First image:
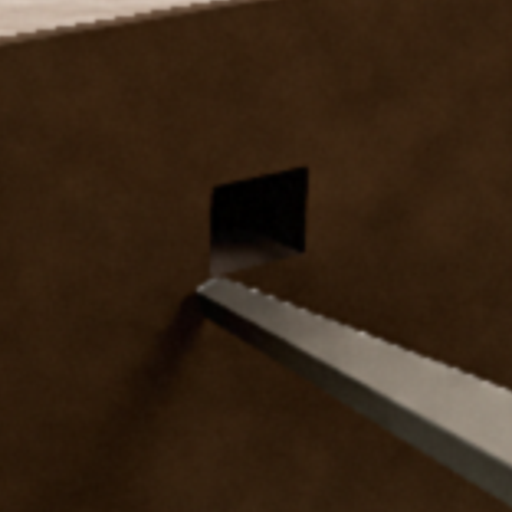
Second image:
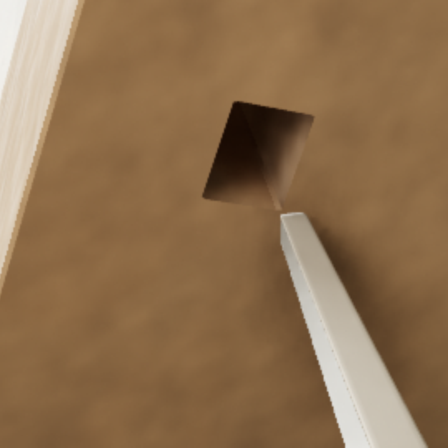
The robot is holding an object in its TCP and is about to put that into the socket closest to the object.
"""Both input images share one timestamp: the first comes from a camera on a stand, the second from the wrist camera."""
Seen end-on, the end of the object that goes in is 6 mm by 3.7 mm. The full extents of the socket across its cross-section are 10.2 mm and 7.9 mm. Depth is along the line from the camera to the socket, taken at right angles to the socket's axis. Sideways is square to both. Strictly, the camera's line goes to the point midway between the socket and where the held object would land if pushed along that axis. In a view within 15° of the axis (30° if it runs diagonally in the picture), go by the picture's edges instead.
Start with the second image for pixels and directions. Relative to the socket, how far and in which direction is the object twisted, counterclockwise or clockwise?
It's twisted 17° counterclockwise.

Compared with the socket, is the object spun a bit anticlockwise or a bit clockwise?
anticlockwise

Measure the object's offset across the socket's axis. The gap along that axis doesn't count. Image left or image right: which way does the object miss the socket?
Image right

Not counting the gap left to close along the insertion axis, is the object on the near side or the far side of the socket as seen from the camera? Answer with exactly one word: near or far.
far

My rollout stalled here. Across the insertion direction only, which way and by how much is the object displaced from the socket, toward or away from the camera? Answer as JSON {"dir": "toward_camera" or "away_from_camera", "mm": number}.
{"dir": "away_from_camera", "mm": 8}
